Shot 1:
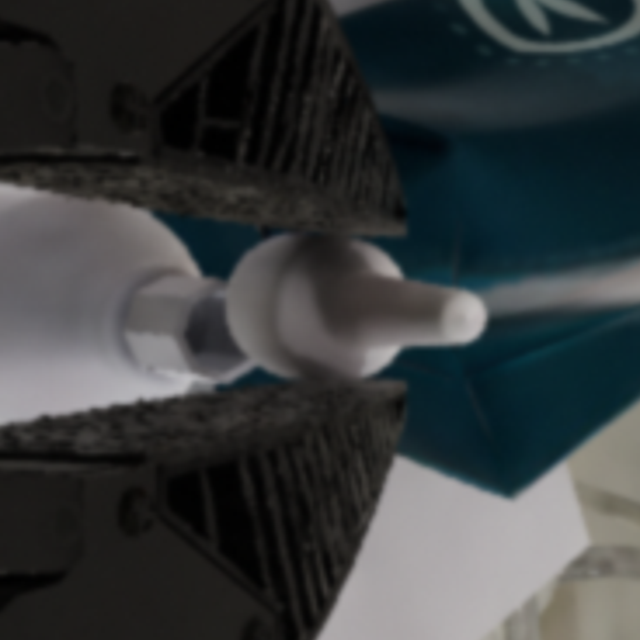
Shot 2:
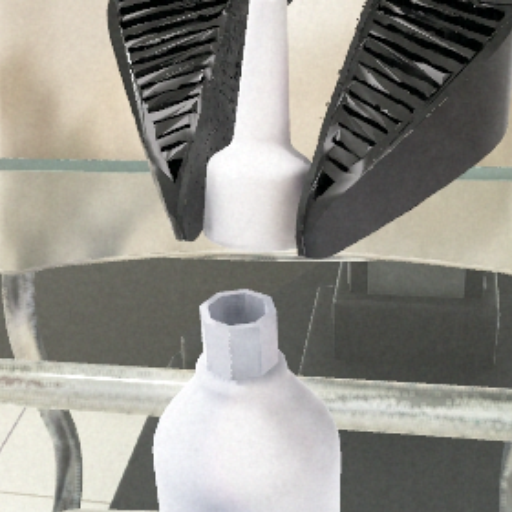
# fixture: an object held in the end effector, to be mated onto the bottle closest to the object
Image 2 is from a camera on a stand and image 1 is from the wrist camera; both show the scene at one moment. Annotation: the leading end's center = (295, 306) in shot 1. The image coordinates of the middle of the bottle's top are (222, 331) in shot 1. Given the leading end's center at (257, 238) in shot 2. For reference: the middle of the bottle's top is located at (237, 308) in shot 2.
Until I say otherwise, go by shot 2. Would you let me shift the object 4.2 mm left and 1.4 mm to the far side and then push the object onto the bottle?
No. Tilt the object's back end 5.5 deg left and 12.0 deg to the near side, pivoting on its leading end. Then make that move, and push it straight on.
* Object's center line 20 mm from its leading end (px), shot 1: (369, 310)
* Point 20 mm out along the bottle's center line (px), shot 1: (320, 341)
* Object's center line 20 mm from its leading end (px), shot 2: (262, 127)
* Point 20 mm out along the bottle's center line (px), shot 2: (231, 213)
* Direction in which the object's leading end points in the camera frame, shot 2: [-0.03, 0.95, 0.32]
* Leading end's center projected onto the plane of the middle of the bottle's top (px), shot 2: (260, 311)
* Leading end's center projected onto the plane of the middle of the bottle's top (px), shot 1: (222, 300)
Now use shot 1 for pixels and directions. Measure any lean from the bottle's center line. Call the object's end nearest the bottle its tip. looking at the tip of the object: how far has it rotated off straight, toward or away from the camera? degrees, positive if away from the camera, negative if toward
+13.2°
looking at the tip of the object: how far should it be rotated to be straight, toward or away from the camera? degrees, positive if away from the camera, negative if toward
-13.2°
